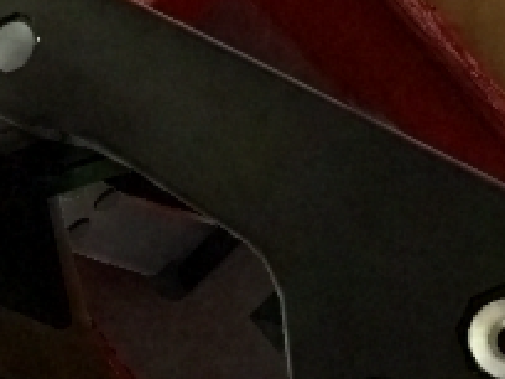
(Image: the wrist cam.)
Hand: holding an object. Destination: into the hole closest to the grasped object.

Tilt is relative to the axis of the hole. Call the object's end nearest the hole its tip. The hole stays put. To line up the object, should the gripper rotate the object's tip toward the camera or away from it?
Rotate the tip 2.7° away from the camera.
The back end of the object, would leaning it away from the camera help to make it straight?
No
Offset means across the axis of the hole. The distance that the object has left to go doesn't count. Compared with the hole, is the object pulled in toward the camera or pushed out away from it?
Pushed out
